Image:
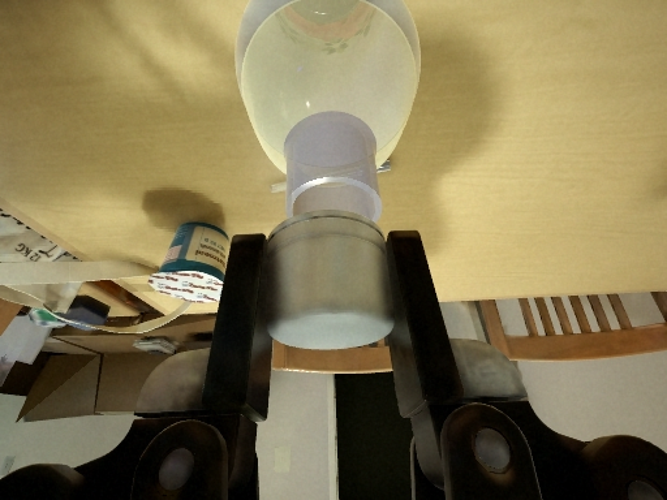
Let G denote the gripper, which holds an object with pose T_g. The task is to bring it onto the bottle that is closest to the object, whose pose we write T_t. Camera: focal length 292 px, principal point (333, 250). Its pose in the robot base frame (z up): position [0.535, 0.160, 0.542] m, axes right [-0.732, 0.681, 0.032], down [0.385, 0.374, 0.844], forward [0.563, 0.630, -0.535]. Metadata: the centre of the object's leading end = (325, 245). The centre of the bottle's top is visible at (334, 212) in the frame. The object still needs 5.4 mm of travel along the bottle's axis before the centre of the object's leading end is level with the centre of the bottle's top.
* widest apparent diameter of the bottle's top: 97 px
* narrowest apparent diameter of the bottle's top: 63 px
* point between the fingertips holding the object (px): (326, 253)
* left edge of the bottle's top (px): (285, 214)
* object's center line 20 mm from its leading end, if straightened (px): (327, 317)
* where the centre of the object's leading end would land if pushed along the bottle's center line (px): (325, 229)
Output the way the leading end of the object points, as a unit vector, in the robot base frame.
[0.01, -0.01, -1.00]
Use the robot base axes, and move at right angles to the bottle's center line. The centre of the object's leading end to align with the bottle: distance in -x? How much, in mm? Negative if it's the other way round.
7
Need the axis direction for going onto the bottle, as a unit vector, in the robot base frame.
[0.00, 0.00, -1.00]
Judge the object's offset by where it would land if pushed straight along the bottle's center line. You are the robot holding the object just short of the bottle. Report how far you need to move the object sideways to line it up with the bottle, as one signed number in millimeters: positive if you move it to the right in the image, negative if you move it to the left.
+3 mm
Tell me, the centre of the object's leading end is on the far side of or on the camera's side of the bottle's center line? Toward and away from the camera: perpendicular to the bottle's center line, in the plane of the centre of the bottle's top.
far side
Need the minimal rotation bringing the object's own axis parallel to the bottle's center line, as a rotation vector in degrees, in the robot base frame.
[0, 0, 0]
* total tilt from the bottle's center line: 1°
